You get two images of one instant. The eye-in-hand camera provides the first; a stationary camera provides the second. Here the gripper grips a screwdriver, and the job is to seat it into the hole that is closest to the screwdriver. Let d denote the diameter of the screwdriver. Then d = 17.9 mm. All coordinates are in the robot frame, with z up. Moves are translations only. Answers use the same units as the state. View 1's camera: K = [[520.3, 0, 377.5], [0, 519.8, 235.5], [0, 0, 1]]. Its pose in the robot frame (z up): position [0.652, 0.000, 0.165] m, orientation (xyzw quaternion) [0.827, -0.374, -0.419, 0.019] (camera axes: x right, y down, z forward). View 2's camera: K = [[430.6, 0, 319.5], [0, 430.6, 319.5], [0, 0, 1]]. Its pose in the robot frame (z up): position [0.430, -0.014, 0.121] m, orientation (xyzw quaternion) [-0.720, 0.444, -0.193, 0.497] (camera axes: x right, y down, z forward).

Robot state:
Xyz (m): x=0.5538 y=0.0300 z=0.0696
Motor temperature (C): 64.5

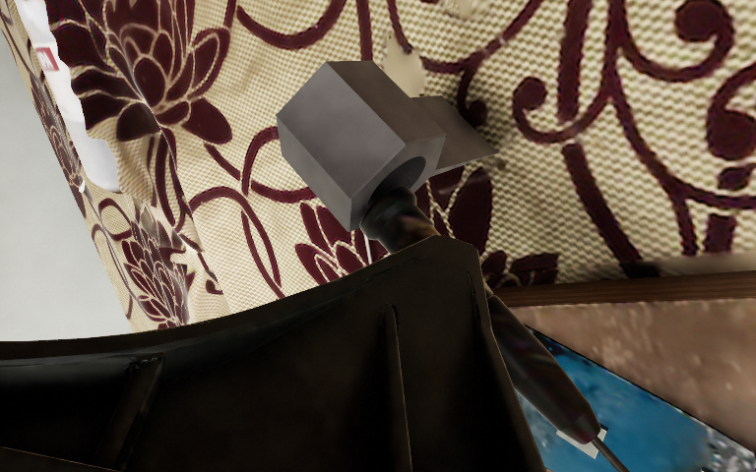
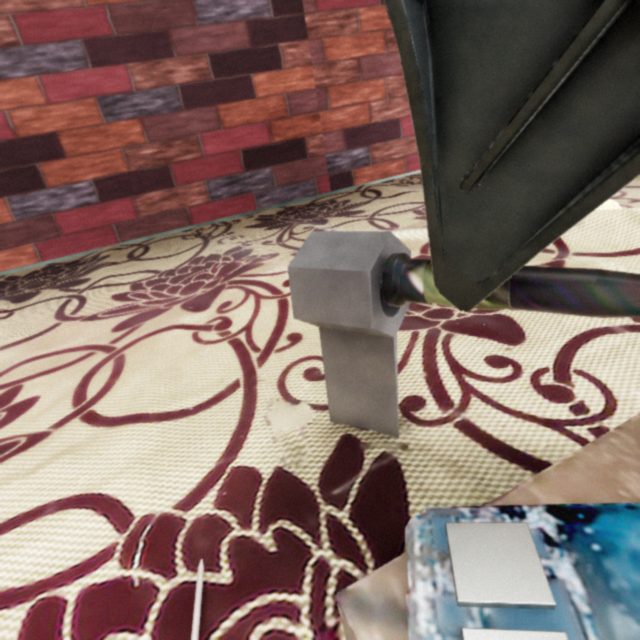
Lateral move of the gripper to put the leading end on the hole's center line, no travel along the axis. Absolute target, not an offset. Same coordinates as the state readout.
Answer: x=0.5588 y=0.0300 z=0.0645
